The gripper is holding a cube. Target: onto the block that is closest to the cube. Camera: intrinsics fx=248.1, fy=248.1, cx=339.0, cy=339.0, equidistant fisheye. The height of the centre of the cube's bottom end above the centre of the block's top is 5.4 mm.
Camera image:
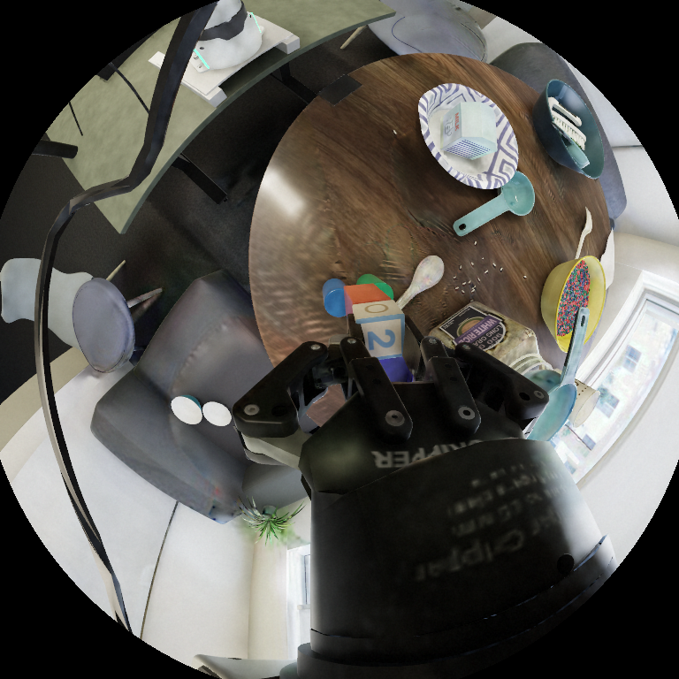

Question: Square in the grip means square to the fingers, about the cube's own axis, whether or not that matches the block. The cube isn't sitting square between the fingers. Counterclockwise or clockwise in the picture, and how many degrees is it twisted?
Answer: Counterclockwise, 9°
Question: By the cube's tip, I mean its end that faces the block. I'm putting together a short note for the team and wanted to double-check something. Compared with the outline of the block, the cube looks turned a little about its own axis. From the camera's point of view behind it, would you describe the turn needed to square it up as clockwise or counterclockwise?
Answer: Clockwise
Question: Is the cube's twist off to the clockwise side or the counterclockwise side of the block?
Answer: counterclockwise
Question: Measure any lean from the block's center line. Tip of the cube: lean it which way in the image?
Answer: Left
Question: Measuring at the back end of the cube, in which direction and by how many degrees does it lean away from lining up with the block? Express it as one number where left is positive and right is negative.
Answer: +4°
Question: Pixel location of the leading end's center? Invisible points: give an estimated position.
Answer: (374, 321)
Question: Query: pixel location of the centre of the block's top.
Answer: (373, 318)
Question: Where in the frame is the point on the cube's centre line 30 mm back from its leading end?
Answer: (382, 338)
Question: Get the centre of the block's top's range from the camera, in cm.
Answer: 18.8 cm
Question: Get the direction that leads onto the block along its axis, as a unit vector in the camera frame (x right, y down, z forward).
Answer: [-0.10, -0.40, 0.91]
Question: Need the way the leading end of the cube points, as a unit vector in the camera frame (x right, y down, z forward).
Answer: [-0.02, -0.43, 0.90]
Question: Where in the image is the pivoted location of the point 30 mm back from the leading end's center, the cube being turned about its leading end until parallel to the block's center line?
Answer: (385, 337)
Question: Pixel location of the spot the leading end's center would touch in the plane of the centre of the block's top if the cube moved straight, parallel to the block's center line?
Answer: (373, 318)
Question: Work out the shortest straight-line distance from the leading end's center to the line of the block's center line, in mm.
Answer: 0.3 mm
